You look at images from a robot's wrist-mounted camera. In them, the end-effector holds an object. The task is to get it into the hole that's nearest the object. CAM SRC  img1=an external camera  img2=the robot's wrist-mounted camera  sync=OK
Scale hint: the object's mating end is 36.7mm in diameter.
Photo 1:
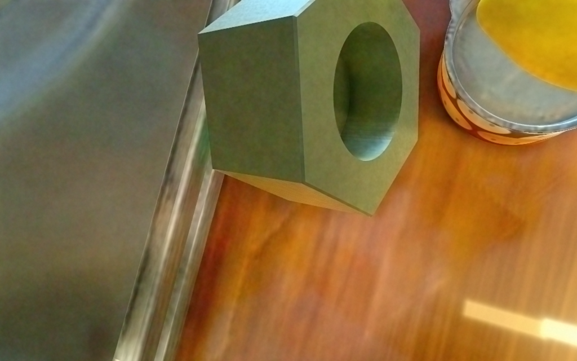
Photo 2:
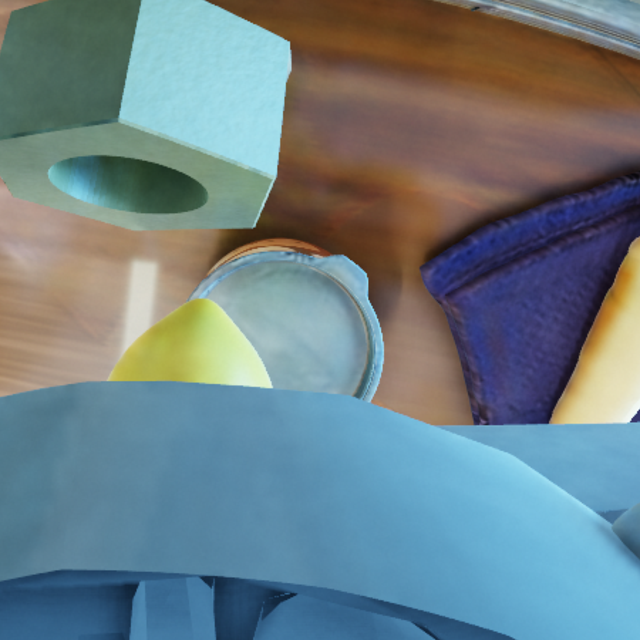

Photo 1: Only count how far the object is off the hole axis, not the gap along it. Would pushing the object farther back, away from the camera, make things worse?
Yes
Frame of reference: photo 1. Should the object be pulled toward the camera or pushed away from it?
pulled
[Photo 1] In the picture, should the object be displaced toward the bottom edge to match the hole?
Yes
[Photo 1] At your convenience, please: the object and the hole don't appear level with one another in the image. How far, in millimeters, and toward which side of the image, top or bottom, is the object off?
Toward the top, 18.1 mm
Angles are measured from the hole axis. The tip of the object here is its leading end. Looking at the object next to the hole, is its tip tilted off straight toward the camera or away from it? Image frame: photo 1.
Its tip is tilted off toward the camera.
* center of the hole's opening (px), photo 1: (372, 93)
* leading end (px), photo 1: (477, 13)
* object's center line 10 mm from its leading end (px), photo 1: (522, 7)
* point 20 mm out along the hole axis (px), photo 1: (443, 91)
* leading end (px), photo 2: (204, 298)
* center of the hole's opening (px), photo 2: (127, 187)
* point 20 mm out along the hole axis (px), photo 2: (114, 269)
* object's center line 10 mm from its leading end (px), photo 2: (198, 342)
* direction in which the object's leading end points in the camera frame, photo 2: [0.13, -0.99, 0.07]
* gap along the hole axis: 23.9 mm
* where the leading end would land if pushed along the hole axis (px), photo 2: (217, 199)
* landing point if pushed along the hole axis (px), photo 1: (389, 25)
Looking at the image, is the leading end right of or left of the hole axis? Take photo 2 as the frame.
right
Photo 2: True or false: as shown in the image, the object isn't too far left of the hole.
True
